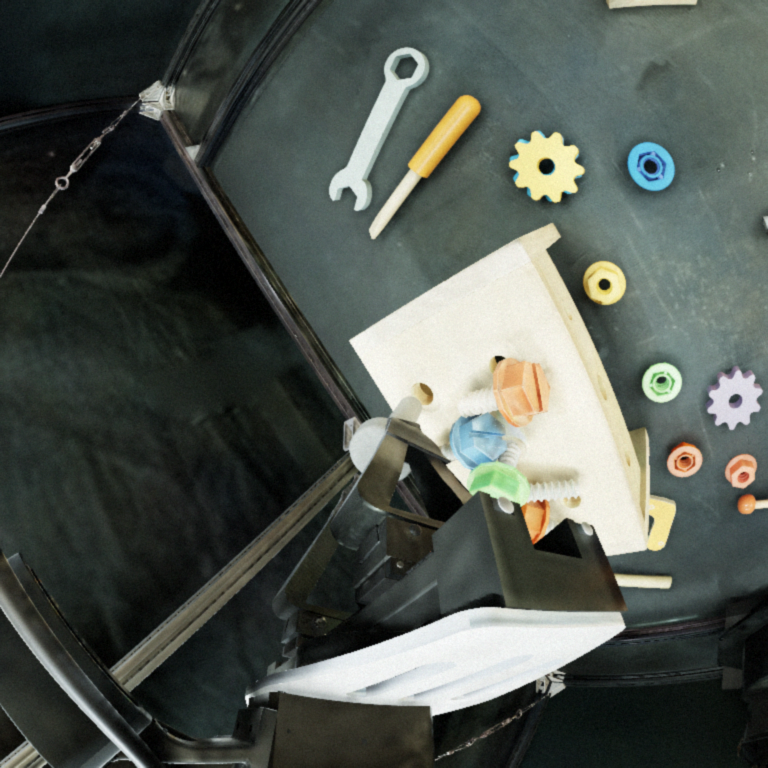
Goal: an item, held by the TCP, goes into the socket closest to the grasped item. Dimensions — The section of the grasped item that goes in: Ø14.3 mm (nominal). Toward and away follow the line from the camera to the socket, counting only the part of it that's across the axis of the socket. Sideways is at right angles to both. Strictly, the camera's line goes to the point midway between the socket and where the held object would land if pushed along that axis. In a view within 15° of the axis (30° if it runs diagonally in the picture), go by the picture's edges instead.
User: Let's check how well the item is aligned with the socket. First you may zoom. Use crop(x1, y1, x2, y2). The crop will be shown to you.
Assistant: crop(360, 350, 460, 450)
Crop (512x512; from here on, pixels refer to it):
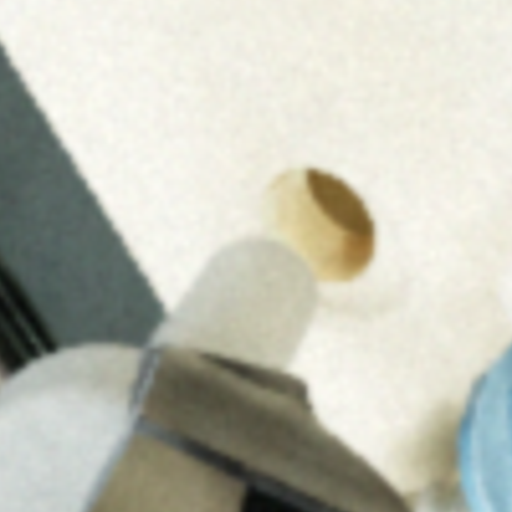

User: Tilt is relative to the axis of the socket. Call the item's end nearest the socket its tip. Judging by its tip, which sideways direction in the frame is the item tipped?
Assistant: Left

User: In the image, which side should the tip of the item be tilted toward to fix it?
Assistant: Right

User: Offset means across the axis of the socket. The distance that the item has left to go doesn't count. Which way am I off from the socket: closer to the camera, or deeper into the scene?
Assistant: Deeper into the scene.

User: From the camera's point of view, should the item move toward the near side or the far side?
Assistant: Toward the near side.

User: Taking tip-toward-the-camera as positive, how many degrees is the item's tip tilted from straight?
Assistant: -13 degrees
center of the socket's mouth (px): [318, 226]
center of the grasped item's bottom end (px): [261, 289]
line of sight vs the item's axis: 31°
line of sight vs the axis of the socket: 40°
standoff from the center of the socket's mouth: 10.7 mm
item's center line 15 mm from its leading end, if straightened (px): [196, 355]
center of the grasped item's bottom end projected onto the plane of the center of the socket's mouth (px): [303, 246]
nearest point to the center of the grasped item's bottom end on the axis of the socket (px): [276, 269]
